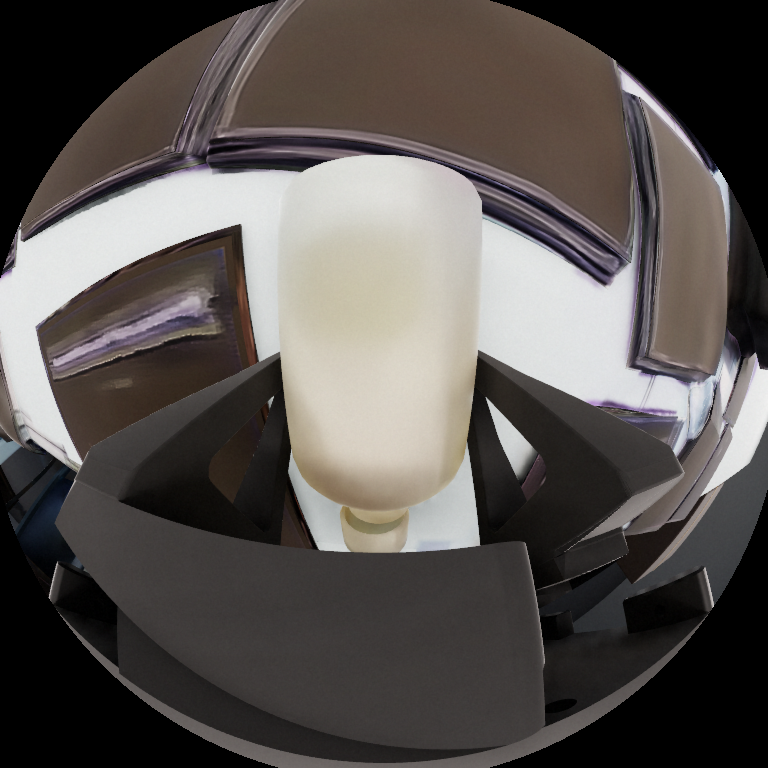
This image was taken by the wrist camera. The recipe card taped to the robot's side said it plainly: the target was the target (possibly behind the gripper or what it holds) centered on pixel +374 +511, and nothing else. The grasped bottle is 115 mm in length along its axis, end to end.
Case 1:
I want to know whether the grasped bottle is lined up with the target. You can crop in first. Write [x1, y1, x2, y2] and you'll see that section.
[240, 250, 540, 550]
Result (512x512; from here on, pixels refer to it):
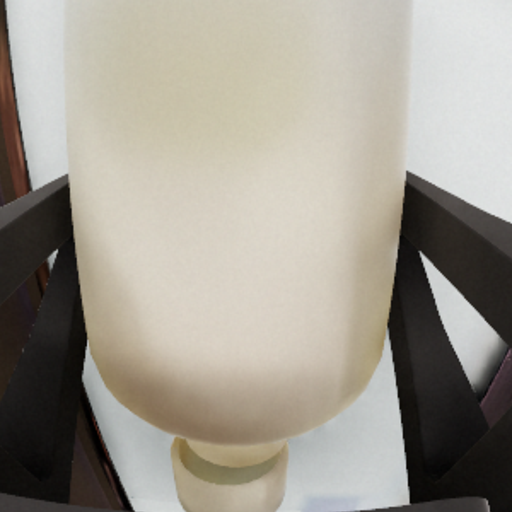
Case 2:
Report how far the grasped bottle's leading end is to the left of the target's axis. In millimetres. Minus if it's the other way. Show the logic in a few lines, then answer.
Leading end at (236, 429), target at (229, 445)
Gap along the axis ≈ 6.0 mm
Pushed straight in, it lands at (236, 445)
Its miss has a component of 6.9 px right
Scale that way ≈ 3.92 px/mm
Offset = 6.9 / 3.92 = 1.8 mm
Answer: -1.8
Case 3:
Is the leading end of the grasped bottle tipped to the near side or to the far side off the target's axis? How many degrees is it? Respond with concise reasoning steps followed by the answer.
If it were straight, the grasped bottle would be seen about 45° from end-on
It's seen about 45° from end-on
Its tail end leans 45 - 45 = 0°
Answer: 0 degrees
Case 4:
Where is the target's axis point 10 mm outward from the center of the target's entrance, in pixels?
(228, 418)
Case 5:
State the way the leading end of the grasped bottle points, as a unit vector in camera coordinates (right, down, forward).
[-0.01, 0.94, 0.34]
